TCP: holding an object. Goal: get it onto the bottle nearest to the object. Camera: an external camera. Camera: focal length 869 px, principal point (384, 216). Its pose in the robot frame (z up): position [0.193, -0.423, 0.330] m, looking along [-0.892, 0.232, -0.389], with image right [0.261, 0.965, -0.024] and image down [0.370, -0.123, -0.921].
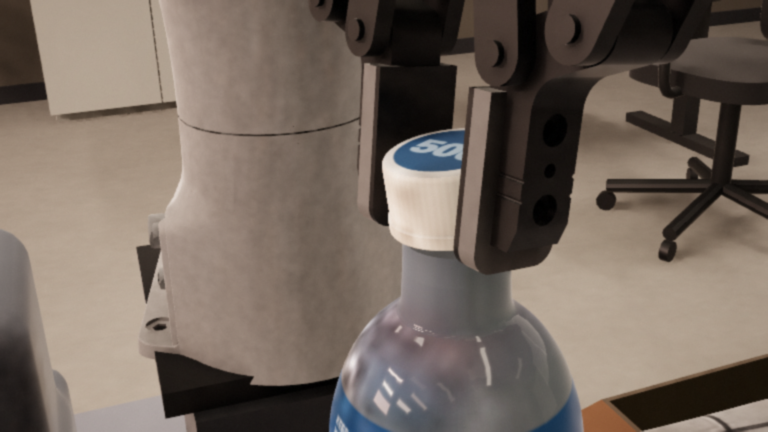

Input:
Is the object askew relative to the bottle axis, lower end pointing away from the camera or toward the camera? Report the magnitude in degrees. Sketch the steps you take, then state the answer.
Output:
Lower end at (457, 219)
10 mm back along its center line: (452, 179)
If it were straight, that would be at (458, 178)
The difference has a component of 0.5 px toward the camera
At about 1.57 px/mm, that's 0.5 / 1.57 = 0.3 mm
Its upper end leans asin(0.3 / 10) = 2° that way, so its lower end points away from the camera
So: 2° away
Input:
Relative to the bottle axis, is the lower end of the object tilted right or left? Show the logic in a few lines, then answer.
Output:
Lower end at (457, 219)
10 mm back along its center line: (452, 179)
If it were straight, that would be at (458, 178)
The difference has a component of 5.4 px left
At about 4.5 px/mm, that's 5.4 / 4.5 = 1.2 mm
Its upper end leans asin(1.2 / 10) = 7° that way, so its lower end points right
So: Right
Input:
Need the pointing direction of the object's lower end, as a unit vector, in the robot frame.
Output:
[0.01, 0.12, -0.99]
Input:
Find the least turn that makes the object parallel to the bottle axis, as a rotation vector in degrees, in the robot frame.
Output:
[-7, 1, 0]
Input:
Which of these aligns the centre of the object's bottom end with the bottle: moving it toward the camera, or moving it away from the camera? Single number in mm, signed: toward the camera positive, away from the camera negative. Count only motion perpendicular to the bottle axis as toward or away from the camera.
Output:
0.4
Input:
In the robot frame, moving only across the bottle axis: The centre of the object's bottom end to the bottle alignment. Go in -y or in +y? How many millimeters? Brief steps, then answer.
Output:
Move right ≈ -0.2 mm, along [0.34, 0.94, 0.00]
Move away from the camera ≈ -0.4 mm, along [-0.94, 0.34, 0.00]
y: -0.2 × 0.94 + -0.4 × 0.34 = -0.3 mm
So: 0.3 mm -y
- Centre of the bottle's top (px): (456, 235)
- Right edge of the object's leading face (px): (526, 213)
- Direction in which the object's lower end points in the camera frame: [0.15, 0.90, 0.40]
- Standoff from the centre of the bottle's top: 3.7 mm
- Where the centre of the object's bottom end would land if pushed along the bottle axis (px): (457, 234)
